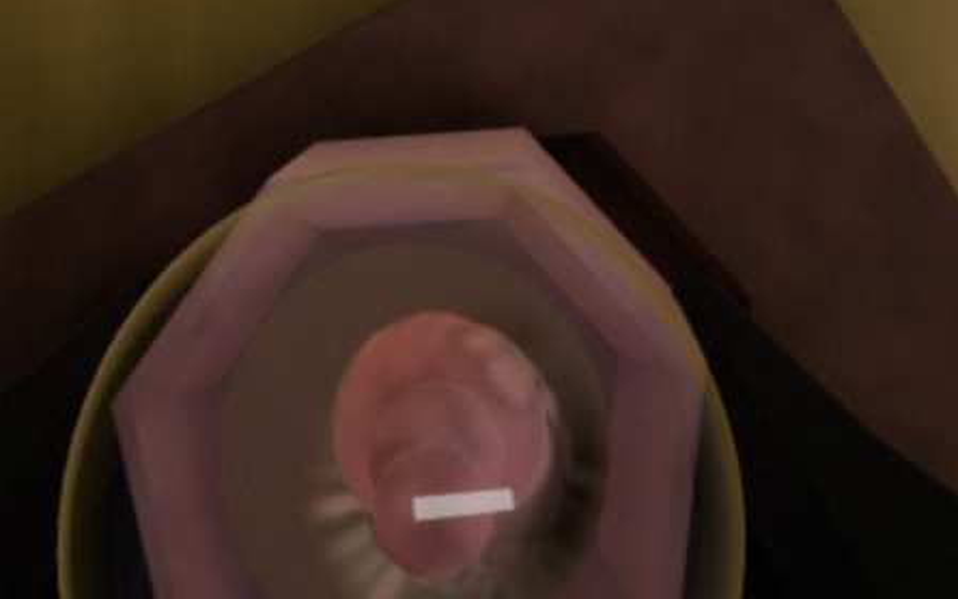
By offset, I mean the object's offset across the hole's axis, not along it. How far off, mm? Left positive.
8 mm
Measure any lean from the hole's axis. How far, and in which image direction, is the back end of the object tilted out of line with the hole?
5° to the left
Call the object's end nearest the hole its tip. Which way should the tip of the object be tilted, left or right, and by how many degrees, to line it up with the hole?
Left, 5 degrees
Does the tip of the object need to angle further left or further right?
Further left
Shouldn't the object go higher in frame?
No
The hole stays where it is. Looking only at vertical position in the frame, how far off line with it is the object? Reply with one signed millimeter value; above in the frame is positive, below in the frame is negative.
+2 mm
